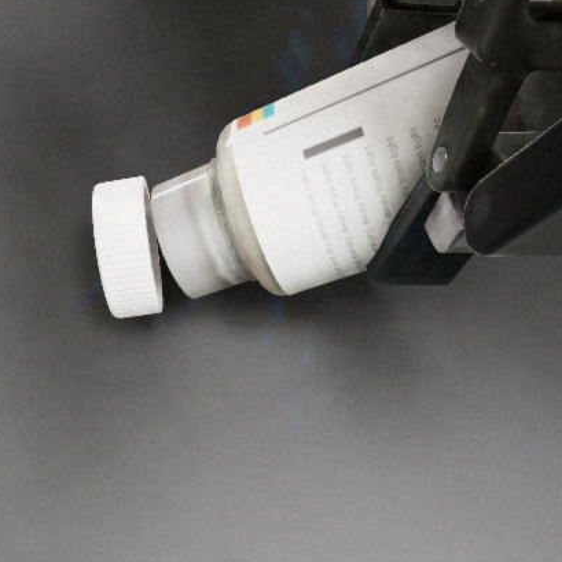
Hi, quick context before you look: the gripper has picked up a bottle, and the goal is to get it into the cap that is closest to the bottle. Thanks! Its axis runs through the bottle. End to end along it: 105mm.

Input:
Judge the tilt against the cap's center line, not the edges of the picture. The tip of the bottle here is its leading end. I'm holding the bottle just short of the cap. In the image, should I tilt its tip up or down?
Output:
Up
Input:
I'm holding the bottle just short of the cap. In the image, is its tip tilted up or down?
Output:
Down
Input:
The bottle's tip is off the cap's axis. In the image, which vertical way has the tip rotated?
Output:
Down
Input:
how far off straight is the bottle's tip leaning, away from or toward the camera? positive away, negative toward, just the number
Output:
+14.7°
